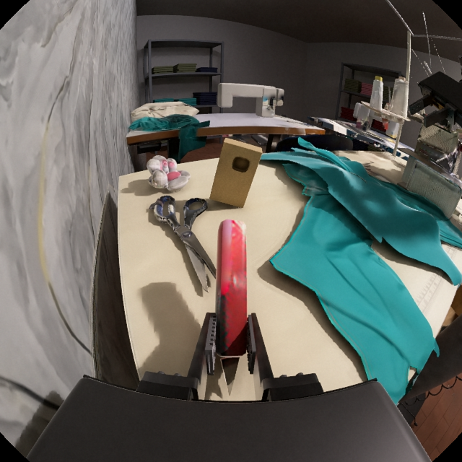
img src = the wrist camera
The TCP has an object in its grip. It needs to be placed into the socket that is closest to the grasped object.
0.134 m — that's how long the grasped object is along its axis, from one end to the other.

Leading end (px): (232,222)
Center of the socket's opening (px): (240,164)
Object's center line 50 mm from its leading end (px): (231,283)
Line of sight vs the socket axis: 19°
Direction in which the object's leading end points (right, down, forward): [0.01, -0.90, 0.43]

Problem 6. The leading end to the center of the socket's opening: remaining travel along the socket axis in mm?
Unclear at this size: about 119 to 149 mm. A closer look would help.
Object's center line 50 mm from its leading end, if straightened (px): (225,268)
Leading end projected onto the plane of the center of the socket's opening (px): (240,166)
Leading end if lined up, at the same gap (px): (232,219)

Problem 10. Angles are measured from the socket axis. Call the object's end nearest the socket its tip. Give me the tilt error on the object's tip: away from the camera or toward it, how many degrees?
Toward the camera, 27°

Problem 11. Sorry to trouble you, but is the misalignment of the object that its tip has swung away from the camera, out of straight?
No
